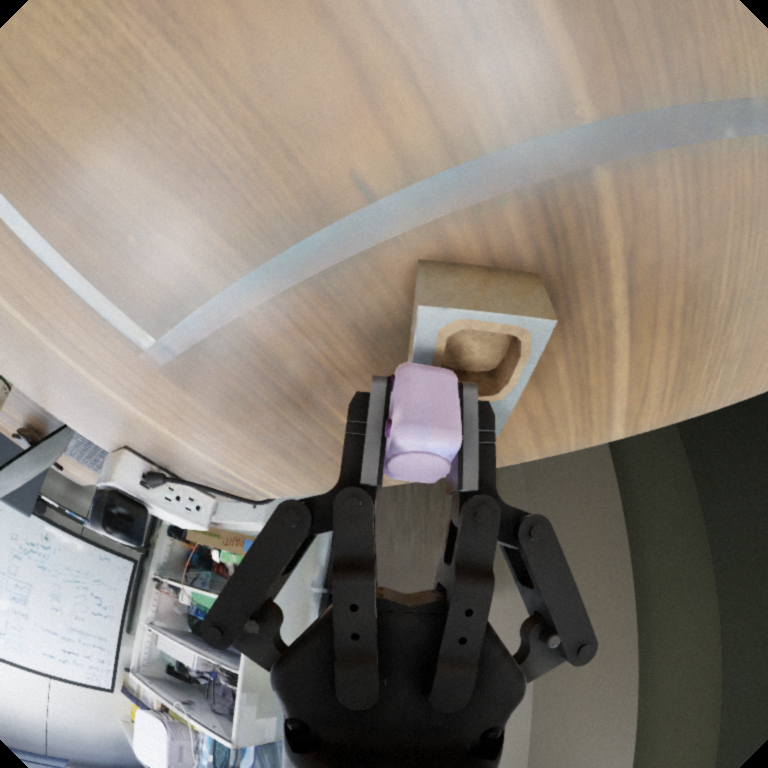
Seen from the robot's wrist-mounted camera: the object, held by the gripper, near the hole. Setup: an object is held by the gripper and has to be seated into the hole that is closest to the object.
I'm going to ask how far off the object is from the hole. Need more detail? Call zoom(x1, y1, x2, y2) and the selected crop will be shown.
zoom(260, 180, 630, 550)
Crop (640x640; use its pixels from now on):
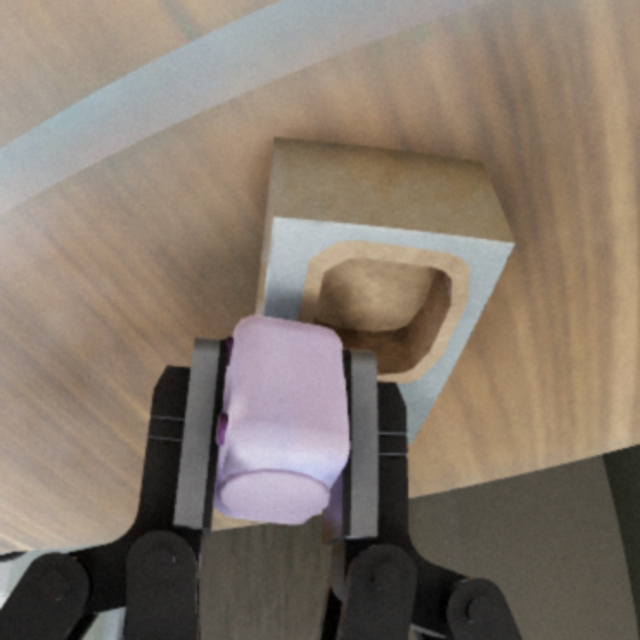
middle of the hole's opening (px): (378, 323)
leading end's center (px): (277, 360)
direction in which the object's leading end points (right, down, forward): [0.07, -0.77, 0.63]
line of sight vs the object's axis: 51°
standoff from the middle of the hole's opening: 10.5 mm
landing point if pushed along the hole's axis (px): (277, 324)
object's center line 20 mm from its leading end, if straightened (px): (275, 440)

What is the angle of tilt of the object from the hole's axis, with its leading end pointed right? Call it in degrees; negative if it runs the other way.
0

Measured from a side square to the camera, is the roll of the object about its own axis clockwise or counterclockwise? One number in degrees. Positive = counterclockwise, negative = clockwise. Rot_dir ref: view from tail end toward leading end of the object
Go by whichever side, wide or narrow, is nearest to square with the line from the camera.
-11

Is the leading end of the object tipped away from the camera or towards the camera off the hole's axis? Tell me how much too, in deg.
1° away
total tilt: 1°
